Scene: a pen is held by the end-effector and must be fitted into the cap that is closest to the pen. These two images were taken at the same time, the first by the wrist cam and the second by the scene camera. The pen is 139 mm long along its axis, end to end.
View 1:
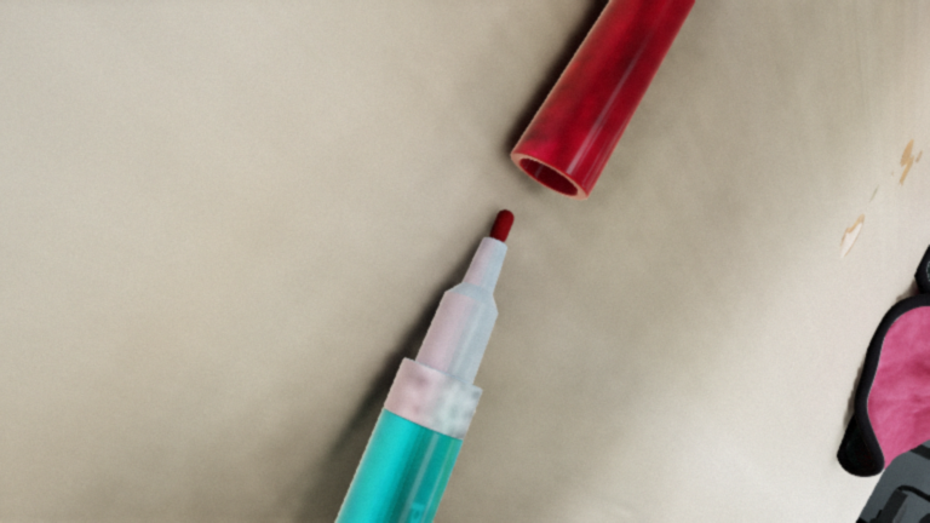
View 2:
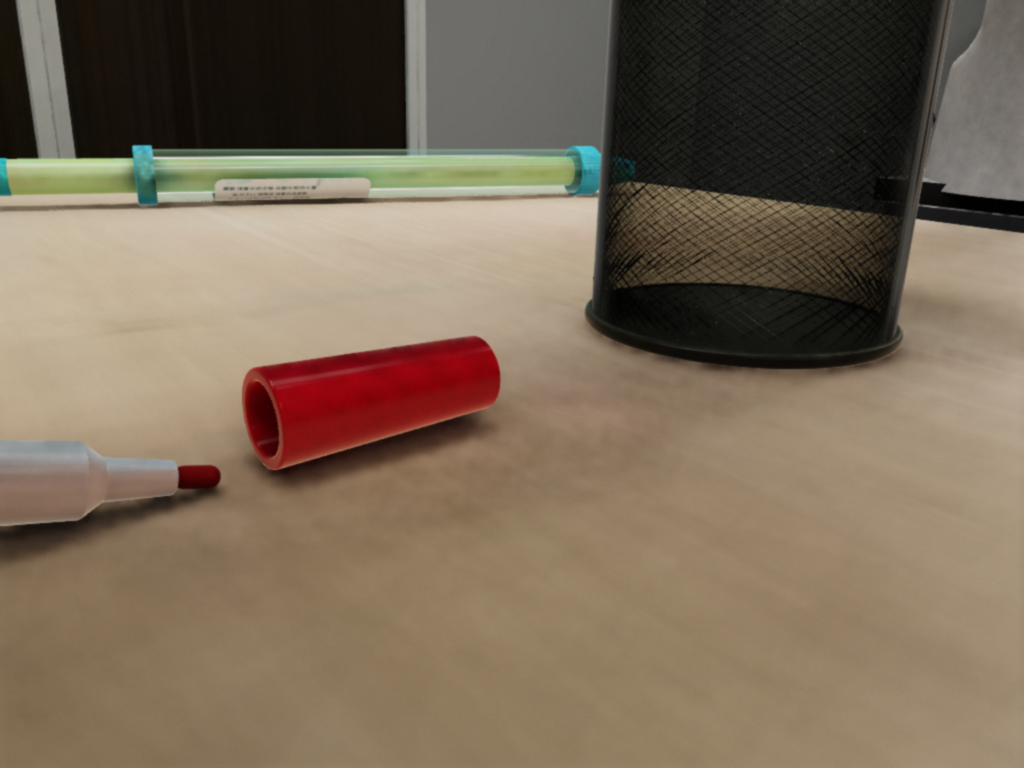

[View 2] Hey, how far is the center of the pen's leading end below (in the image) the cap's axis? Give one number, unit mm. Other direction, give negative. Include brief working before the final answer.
Leading end at [219, 476], cap at [261, 419]
Gap along the axis ≈ 8.3 mm
Pushed straight in, it lands at [270, 463]
Its miss has a component of 44.8 px toward the bottom of the picture
Scale that way ≈ 6.25 px/mm
Offset = 44.8 / 6.25 = 7.2 mm
Final answer: 7.2

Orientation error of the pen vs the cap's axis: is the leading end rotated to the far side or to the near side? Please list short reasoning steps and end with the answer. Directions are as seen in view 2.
If it were straight, the pen would be seen about 73° from end-on
It's seen about 69° from end-on
Its back end leans 73 - 69 = 4° to the near side, so its leading end points to the far side
Final answer: far side

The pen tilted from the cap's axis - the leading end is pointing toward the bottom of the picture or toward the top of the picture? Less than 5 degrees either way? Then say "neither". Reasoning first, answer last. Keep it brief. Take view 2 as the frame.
Leading end at [219, 476]
20 mm back along its center line: [78, 480]
If it were straight, that would be at [79, 511]
The difference has a component of 30.7 px toward the top of the picture
At about 7.13 px/mm, that's 30.7 / 7.13 = 4.3 mm
Its back end leans asin(4.3 / 20) = 12° that way, so its leading end points toward the bottom of the picture
Final answer: down
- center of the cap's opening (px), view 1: [548, 177]
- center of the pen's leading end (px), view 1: [508, 211]
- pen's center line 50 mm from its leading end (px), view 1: [410, 456]
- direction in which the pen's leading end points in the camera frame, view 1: [0.37, -0.90, 0.22]
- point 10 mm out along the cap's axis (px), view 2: [199, 433]
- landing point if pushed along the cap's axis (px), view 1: [529, 175]

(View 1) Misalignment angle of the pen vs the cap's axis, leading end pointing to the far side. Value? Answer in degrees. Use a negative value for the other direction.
10

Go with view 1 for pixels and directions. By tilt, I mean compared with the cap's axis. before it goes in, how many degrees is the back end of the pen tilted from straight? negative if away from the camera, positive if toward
+10°

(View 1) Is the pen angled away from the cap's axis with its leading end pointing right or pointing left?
left

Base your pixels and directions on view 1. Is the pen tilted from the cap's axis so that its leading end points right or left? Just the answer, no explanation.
left
